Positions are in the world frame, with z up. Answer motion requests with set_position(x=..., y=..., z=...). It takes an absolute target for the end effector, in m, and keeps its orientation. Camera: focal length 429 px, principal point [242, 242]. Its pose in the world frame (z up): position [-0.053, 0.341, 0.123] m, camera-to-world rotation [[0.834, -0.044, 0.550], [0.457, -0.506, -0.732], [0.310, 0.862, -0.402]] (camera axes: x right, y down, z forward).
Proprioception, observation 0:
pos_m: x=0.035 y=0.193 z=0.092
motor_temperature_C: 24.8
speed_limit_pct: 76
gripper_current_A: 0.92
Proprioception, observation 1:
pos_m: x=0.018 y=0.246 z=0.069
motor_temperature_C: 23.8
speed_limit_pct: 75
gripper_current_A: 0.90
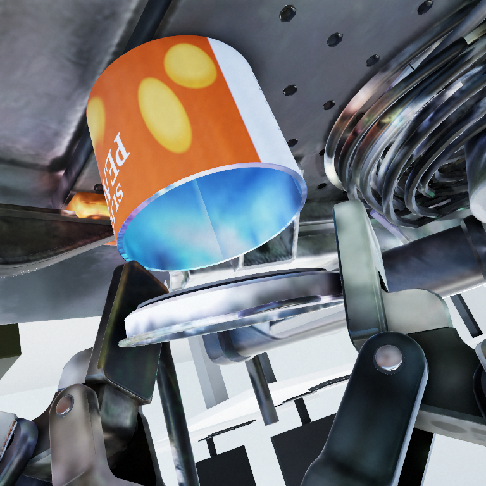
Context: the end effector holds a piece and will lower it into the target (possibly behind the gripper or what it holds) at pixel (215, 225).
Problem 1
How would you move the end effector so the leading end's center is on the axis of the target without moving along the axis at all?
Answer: set_position(x=0.026, y=0.236, z=0.069)
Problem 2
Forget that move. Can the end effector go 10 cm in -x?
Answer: set_position(x=-0.082, y=0.246, z=0.069)
